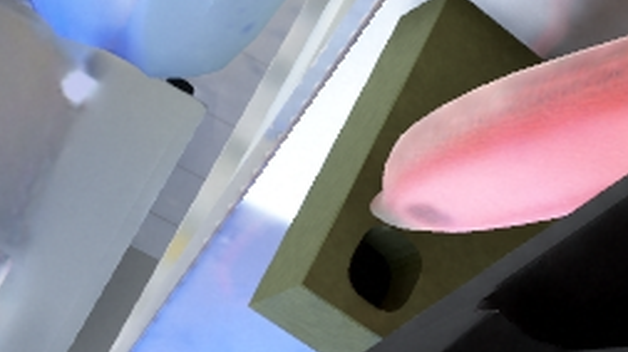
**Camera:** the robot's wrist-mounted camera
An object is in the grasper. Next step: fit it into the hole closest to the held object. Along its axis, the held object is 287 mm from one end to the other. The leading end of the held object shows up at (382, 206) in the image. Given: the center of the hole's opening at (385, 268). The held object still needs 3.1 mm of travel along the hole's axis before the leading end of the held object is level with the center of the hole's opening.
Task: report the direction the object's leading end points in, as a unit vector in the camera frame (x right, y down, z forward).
[-0.58, 0.21, 0.79]

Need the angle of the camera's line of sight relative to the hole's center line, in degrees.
34°

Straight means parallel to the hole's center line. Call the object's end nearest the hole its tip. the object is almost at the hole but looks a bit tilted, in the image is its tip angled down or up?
its tip is angled up.

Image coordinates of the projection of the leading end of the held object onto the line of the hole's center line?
(395, 264)

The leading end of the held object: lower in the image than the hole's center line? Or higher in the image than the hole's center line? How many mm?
Higher, 10.1 mm

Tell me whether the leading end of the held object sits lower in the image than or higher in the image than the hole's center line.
Higher

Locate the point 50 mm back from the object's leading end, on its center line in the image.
(530, 154)

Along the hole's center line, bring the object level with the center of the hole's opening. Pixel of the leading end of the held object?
(373, 211)

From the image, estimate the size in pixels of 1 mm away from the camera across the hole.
4.8

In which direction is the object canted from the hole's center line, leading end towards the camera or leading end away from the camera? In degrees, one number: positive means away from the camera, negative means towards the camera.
7

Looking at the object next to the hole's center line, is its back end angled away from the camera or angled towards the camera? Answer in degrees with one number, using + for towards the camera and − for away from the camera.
7

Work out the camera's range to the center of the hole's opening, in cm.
28.9 cm
